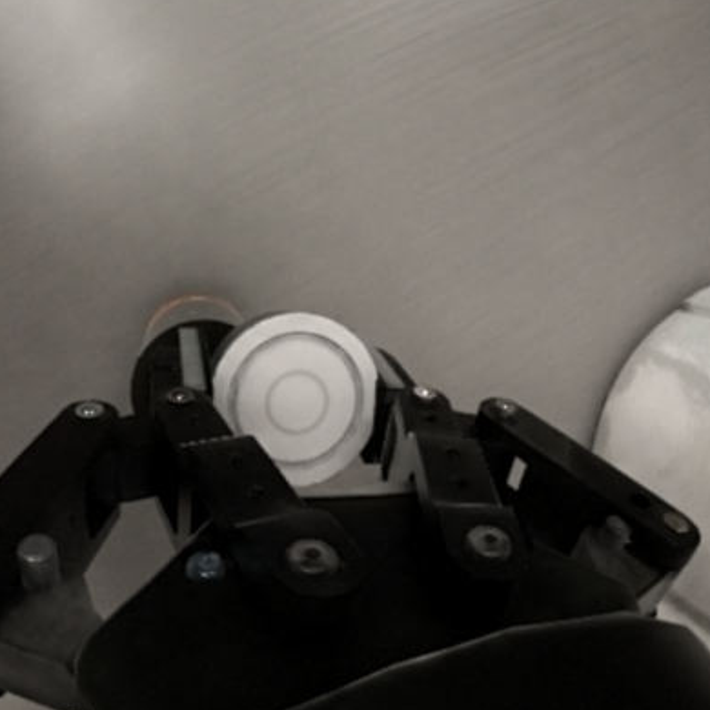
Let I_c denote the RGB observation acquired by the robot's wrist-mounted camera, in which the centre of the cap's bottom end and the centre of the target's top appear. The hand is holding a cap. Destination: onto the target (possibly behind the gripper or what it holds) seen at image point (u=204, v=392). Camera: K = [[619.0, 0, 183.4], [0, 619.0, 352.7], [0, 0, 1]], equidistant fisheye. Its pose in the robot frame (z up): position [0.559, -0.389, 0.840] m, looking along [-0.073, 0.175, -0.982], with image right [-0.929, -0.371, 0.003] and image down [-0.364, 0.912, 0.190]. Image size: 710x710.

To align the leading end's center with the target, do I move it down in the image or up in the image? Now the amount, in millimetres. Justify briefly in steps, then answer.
Leading end at (284, 392), target at (204, 392)
Gap along the axis ≈ 17.1 mm
Pushed straight on, it lands at (274, 376)
Its miss has a component of 15.8 px up in the image
Scale that way ≈ 3.57 px/mm
Offset = 15.8 / 3.57 = 4.4 mm
Answer: 4.4 mm down

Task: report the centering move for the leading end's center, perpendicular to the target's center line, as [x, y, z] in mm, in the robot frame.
[16.2, 11.2, 0.0]

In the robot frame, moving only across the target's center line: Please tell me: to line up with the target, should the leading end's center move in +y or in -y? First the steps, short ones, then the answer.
Move right ≈ -19.2 mm, along [-0.93, -0.37, 0.00]
Move down in the image ≈ 4.4 mm, along [-0.37, 0.93, 0.00]
y: -19.2 × -0.37 + 4.4 × 0.93 = 11.2 mm
Answer: +y

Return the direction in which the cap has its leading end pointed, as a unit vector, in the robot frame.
[0.04, 0.09, -1.00]

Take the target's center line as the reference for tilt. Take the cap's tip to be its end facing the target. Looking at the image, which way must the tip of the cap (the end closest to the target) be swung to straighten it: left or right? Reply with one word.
right

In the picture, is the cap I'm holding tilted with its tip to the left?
Yes
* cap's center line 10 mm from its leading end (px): (294, 400)
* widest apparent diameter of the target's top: 148 px
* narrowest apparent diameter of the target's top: 141 px
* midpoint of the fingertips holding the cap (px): (266, 358)
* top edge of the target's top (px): (204, 318)
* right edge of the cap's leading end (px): (361, 390)
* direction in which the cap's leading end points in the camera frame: [-0.07, -0.13, 0.99]
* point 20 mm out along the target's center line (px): (207, 413)
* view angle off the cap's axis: 17°
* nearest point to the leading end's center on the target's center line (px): (206, 410)
